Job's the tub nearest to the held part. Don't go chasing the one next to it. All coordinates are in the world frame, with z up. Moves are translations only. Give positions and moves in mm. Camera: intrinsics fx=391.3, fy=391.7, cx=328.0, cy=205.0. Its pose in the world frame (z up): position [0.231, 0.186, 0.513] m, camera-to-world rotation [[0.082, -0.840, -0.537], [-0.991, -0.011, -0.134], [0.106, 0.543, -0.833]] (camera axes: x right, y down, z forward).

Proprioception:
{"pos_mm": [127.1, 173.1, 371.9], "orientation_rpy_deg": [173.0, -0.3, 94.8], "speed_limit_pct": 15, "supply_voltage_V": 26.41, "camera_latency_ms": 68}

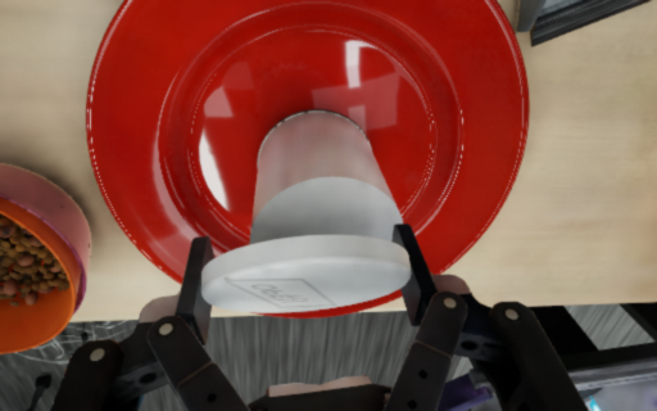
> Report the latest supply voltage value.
26.41 V
